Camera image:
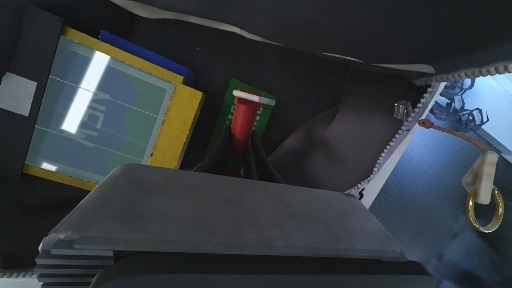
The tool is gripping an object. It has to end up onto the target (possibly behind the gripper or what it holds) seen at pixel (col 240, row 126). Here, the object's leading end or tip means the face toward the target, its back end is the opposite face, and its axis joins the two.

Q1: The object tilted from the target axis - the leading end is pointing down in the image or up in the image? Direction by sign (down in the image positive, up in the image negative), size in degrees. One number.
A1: -8.1
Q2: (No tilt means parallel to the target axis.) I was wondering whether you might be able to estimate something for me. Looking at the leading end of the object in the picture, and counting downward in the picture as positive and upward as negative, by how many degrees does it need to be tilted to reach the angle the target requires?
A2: +8.1°
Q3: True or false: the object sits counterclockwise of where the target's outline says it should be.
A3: True.
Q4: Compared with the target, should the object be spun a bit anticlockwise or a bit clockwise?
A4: clockwise
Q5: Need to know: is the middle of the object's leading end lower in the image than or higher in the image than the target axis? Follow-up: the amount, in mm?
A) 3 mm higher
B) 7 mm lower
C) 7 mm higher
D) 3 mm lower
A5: B
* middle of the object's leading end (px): (238, 136)
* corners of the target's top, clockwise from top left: (231, 77), (277, 96), (249, 171), (203, 156)
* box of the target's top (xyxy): [203, 77, 277, 171]
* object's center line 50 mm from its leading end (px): (244, 153)
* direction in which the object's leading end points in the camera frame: [-0.18, -0.30, 0.94]
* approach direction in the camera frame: [-0.15, -0.17, 0.97]
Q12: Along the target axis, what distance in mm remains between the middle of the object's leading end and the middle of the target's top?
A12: Unclear when looking along the axis: probably 30 to 53 mm. A side view would help.
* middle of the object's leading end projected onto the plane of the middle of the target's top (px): (236, 132)
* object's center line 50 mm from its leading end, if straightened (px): (241, 144)
